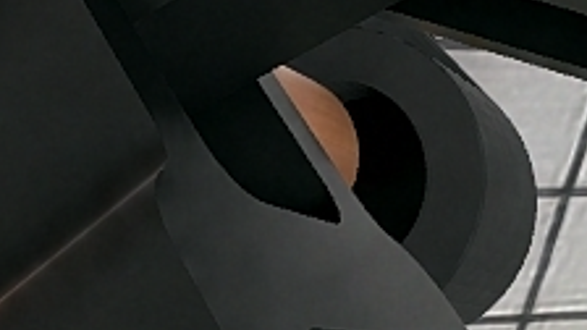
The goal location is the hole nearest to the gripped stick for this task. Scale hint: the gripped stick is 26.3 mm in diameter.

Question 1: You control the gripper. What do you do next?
Shift the gripped stick 8 mm towards the camera. Then push it straight in.
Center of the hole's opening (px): (329, 176)
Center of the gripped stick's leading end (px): (284, 159)
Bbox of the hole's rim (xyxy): [240, 79, 426, 277]
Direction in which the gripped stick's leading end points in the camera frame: [0.52, 0.24, 0.82]
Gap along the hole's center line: 1 mm
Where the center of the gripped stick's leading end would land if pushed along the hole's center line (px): (286, 159)
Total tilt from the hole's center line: 0°
